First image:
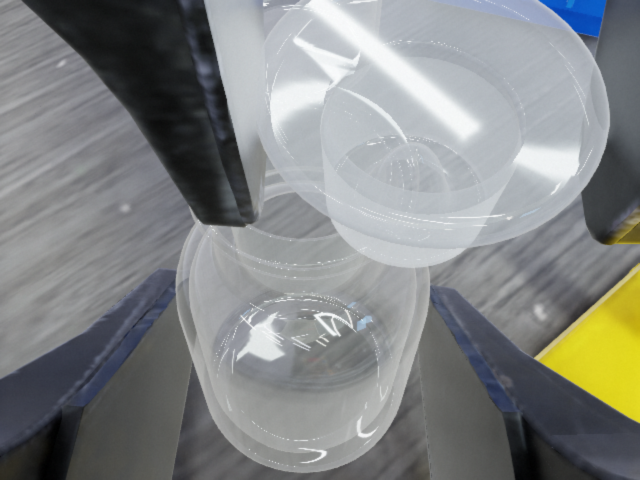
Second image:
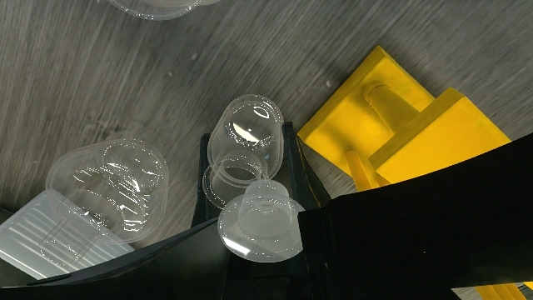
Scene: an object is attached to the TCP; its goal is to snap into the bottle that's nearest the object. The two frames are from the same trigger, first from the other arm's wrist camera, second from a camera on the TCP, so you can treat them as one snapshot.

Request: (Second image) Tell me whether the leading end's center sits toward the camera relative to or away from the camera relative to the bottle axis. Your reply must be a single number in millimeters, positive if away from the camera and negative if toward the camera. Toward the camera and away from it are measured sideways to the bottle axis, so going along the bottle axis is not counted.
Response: 0.6

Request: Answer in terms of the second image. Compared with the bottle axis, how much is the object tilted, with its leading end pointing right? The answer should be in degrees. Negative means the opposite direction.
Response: -1

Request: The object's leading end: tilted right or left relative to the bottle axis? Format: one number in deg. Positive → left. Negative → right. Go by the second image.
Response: 1

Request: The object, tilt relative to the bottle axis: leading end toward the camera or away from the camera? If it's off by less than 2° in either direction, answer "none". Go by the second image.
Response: none

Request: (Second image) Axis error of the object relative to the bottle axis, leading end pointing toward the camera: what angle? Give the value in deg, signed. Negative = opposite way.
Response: 1

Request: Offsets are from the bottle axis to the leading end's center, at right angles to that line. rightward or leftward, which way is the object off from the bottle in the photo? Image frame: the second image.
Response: rightward
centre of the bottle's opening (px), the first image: (301, 165)
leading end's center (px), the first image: (405, 197)
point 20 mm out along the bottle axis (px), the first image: (300, 59)
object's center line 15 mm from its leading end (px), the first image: (421, 124)
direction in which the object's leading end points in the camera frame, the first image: [-0.02, 0.51, 0.86]
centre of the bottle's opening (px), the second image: (235, 188)
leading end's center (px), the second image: (266, 197)
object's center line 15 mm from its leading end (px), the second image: (264, 219)
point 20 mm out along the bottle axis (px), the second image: (227, 217)
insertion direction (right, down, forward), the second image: [0.07, -0.49, 0.87]
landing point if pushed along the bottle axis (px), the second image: (266, 194)
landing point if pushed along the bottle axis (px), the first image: (404, 204)
